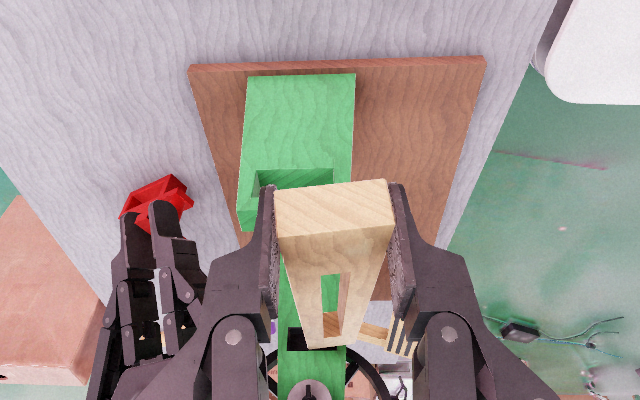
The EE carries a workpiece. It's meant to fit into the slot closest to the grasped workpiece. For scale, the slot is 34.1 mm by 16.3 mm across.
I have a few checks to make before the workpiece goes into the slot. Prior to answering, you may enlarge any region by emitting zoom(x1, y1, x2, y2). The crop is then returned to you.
zoom(230, 180, 420, 370)
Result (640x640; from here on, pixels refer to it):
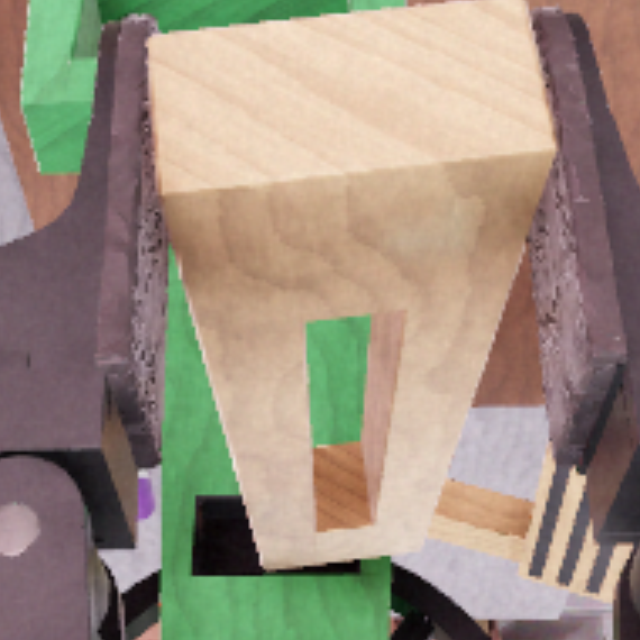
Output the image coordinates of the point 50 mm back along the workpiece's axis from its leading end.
(339, 470)
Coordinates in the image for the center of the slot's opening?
(275, 534)
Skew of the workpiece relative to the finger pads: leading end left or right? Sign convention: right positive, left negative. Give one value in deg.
0
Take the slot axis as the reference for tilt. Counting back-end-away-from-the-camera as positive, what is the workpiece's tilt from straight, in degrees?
-14 degrees
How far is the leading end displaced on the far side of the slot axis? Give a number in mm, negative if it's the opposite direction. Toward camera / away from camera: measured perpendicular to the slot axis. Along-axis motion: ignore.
0.4
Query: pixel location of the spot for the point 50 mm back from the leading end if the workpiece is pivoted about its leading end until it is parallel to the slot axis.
(334, 406)
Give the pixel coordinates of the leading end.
(338, 522)
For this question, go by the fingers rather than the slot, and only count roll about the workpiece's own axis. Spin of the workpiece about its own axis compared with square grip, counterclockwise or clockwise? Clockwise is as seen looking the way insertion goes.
Counterclockwise
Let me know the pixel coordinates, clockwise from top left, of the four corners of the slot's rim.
(197, 497), (355, 495), (356, 572), (192, 573)
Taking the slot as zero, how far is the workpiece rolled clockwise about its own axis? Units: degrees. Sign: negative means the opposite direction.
-7
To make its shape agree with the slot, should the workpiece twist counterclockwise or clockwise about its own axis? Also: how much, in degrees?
Clockwise, 7°
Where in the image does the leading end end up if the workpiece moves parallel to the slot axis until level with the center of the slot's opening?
(338, 527)
